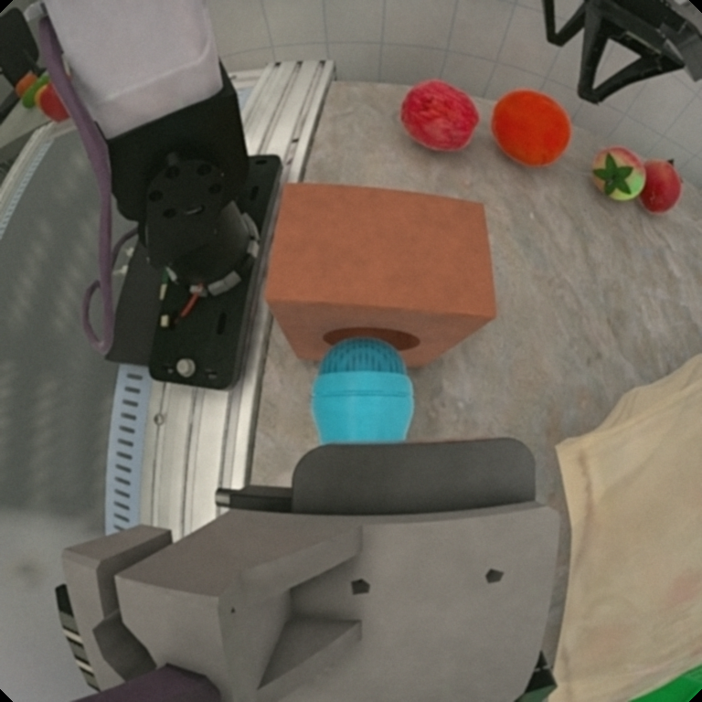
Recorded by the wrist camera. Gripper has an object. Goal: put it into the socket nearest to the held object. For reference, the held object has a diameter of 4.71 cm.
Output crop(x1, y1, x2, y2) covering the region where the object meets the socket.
crop(220, 230, 450, 460)
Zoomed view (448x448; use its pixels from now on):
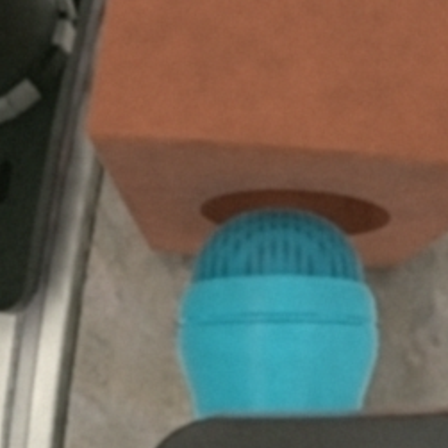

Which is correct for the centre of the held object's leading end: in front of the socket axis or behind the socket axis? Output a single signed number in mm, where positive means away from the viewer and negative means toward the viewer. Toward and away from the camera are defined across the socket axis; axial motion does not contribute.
-4

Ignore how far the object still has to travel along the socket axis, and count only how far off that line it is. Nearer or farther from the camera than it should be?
nearer

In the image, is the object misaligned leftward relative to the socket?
Yes

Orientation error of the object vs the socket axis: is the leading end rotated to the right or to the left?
left

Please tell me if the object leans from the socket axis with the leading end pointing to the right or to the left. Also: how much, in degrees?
3.1° left
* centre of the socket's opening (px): (295, 216)
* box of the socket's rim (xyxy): [199, 189, 391, 238]
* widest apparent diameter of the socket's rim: 192 px
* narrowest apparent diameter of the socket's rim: 48 px
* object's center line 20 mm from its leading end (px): (277, 294)
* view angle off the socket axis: 75.7°
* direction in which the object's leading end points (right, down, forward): [0.00, -0.98, 0.22]
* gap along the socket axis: 0 mm
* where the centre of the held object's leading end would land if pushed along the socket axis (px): (277, 211)
